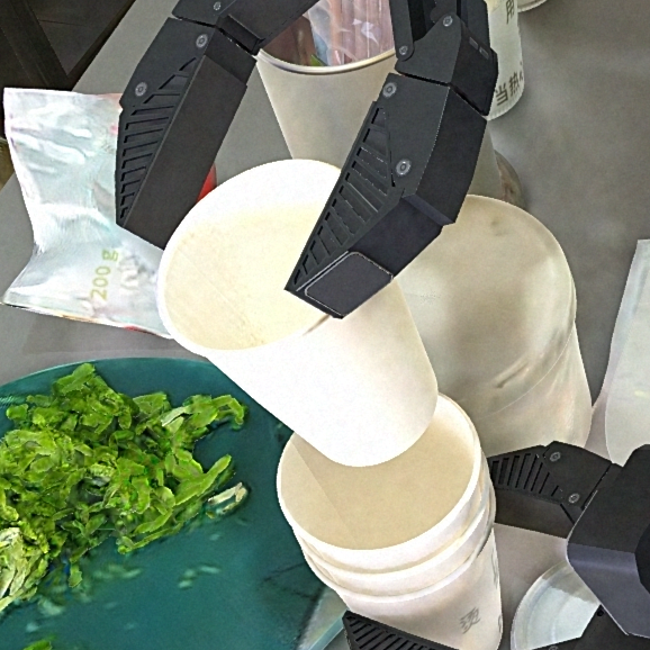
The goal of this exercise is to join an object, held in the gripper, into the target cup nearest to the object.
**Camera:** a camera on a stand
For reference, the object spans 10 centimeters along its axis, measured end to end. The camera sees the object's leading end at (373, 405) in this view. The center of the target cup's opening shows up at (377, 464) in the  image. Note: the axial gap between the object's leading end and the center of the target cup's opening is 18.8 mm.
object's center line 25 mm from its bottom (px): (347, 371)
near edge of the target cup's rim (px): (409, 541)
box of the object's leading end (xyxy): [310, 347, 438, 467]
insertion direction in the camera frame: [0.27, 0.59, 0.76]
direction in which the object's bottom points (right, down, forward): [0.41, 0.51, 0.76]
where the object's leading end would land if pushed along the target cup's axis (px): (385, 434)

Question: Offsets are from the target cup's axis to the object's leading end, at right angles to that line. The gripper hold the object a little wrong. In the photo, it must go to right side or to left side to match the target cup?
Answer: Left side

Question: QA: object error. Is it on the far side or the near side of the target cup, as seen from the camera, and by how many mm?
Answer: Far side, 12.1 mm

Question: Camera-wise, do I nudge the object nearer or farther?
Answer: nearer

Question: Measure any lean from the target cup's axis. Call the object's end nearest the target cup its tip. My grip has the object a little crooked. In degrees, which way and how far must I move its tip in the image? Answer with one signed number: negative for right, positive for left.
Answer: 9°

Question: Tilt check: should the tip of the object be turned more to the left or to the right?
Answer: left
